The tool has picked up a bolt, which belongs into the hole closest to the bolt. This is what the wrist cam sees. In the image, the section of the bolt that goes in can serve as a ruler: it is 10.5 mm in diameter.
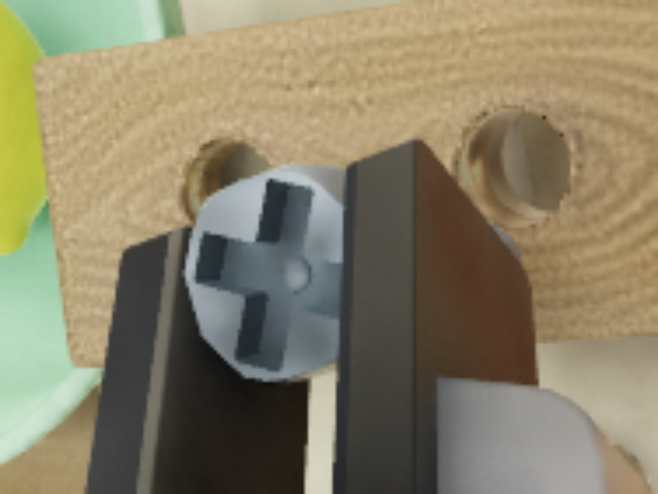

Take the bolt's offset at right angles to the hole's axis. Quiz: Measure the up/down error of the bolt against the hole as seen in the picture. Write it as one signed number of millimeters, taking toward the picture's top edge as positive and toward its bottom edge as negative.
-9 mm
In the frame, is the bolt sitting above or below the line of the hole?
Below
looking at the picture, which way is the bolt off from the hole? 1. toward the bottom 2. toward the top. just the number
1
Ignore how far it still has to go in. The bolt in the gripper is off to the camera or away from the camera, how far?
Away from the camera, 5 mm.
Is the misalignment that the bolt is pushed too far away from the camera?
Yes
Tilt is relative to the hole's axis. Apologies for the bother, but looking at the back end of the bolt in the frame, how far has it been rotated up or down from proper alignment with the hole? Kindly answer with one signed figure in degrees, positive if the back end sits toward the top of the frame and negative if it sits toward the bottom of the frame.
+6.3°
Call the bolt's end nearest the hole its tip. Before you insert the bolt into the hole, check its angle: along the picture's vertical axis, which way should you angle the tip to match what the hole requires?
Up
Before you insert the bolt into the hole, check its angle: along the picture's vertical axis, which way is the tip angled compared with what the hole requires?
Down
